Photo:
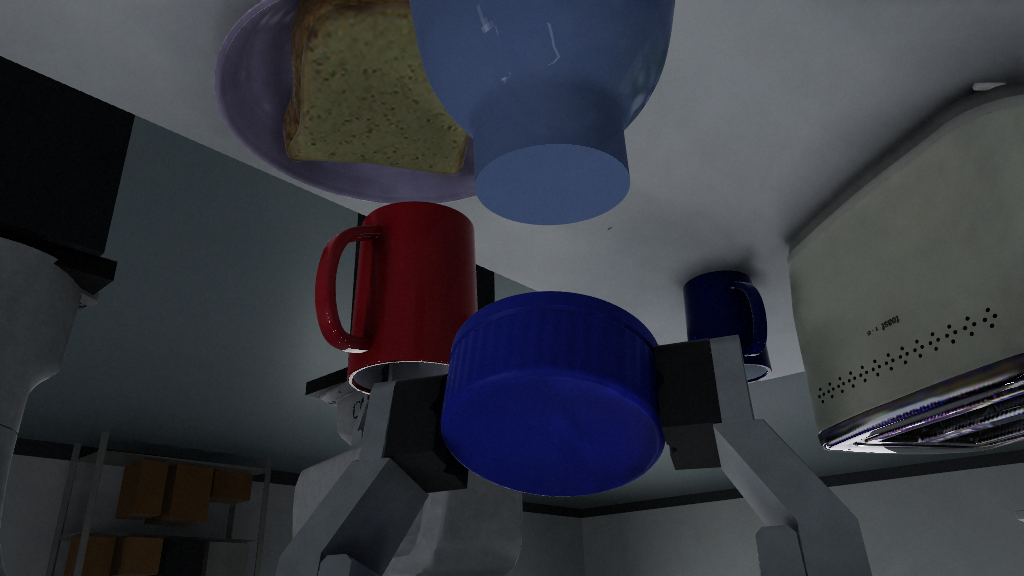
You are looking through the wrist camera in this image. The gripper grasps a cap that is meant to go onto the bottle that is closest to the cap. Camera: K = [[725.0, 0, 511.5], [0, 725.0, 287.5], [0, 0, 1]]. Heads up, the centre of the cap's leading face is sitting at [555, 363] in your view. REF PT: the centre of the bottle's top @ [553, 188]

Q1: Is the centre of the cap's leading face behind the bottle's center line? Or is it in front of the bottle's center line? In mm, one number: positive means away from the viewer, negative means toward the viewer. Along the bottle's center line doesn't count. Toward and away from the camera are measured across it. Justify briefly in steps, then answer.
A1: Leading end at [555, 363], bottle at [553, 188]
Gap along the axis ≈ 43.0 mm
Pushed straight on, it lands at [545, 175]
Its miss has a component of 13.7 px toward the viewer
Scale that way ≈ 2.43 px/mm
Offset = 13.7 / 2.43 = 5.6 mm
=> -5.6
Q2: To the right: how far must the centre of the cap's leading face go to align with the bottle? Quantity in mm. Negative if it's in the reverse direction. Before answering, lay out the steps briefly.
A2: Leading end at [555, 363], bottle at [553, 188]
Gap along the axis ≈ 43.0 mm
Pushed straight on, it lands at [545, 175]
Its miss has a component of 7.2 px to the left
Scale that way ≈ 4.53 px/mm
Offset = 7.2 / 4.53 = 1.6 mm
=> 1.6
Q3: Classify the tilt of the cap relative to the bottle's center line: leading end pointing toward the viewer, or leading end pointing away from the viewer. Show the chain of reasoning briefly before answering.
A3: If it were straight, the cap would be seen about 72° from end-on
It's seen about 50° from end-on
Its rear end leans 72 - 50 = 22° toward the viewer, so its leading end points away from the viewer
=> Away
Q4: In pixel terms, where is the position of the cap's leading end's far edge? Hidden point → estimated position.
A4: [555, 425]
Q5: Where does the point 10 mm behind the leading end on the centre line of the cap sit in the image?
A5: [552, 405]
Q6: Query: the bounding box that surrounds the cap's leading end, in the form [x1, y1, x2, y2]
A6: [452, 289, 661, 424]
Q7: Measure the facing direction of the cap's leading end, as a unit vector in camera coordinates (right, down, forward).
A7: [0.09, -0.70, 0.71]
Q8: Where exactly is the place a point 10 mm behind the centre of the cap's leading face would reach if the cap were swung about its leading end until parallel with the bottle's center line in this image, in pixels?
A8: [558, 414]
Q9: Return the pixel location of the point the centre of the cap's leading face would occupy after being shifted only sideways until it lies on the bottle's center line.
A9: [564, 372]
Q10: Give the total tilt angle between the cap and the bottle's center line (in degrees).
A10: 23
